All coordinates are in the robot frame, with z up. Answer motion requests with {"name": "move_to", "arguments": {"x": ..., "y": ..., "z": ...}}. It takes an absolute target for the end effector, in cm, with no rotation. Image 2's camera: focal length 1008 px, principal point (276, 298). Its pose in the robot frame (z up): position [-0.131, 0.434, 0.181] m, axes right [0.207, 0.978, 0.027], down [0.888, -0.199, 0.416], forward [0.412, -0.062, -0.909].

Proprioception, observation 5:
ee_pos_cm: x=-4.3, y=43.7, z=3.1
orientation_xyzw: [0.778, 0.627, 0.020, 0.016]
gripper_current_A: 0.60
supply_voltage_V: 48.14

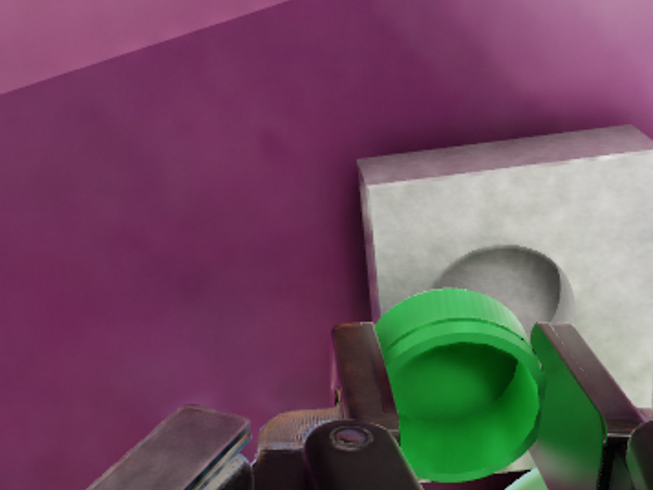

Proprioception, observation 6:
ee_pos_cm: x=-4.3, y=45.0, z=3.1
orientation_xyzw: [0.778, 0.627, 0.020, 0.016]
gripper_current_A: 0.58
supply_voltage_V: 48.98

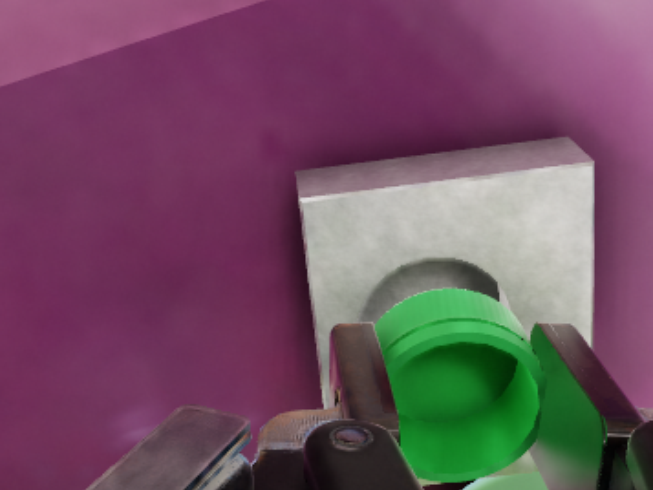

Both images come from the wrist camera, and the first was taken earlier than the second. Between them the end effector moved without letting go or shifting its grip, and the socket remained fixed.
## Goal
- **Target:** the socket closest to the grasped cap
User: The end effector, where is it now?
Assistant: x=-4.3, y=45.0, z=3.1
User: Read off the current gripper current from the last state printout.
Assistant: 0.58 A
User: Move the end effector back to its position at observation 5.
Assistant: {"name": "move_to", "arguments": {"x": -4.3, "y": 43.7, "z": 3.1}}
